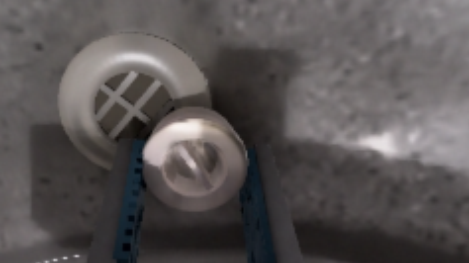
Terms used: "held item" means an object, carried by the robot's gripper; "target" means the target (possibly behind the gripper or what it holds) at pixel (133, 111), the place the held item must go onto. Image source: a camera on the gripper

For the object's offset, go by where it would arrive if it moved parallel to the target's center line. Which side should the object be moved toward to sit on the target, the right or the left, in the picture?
left
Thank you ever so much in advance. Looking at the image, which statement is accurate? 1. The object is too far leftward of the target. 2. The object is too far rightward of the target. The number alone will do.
2
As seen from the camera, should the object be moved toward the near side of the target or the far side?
near
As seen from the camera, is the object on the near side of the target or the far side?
far
